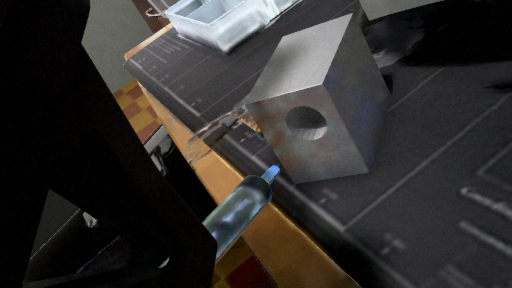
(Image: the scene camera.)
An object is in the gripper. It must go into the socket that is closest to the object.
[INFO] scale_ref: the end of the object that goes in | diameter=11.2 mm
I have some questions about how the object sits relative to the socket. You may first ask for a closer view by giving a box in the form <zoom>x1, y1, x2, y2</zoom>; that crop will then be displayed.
<zoom>160, 88, 360, 288</zoom>
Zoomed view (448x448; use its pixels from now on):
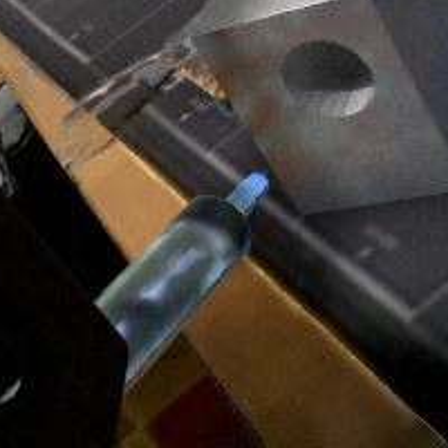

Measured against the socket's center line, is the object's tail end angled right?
No

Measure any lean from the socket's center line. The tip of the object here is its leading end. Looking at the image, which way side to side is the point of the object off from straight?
Right

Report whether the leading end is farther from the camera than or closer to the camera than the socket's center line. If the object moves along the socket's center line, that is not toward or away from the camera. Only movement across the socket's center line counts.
Farther

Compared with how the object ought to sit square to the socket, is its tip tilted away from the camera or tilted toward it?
Away from the camera

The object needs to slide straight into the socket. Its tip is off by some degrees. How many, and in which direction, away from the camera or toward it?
3 degrees, away from the camera.
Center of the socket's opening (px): [327, 79]
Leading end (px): [260, 181]
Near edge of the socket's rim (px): [342, 45]
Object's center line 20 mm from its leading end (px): [191, 256]
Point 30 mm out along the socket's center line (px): [270, 210]
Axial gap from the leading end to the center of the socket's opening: 17.8 mm
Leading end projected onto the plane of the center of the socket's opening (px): [293, 107]
